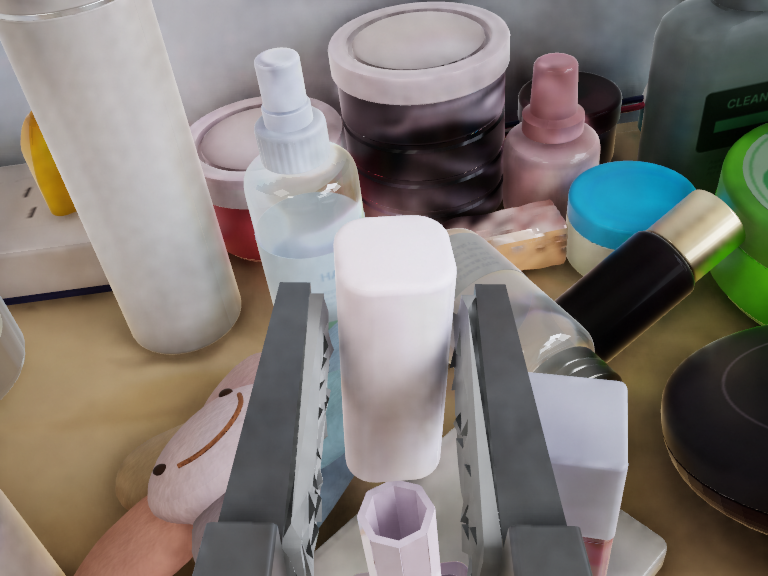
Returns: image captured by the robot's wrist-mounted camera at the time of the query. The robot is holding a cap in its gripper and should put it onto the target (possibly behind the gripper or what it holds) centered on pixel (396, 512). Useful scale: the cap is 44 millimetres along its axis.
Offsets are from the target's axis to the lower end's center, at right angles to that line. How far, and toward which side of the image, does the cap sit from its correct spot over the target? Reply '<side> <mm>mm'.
right 1.0mm

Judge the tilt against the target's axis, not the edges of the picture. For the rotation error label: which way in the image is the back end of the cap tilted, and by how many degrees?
Right, 6°

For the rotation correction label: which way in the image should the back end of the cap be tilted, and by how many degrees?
Left, 6°

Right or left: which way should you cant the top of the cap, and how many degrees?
Left, 6 degrees

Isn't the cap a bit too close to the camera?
No

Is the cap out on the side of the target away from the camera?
Yes

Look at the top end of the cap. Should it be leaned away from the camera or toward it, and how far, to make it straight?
Away from the camera, 2 degrees
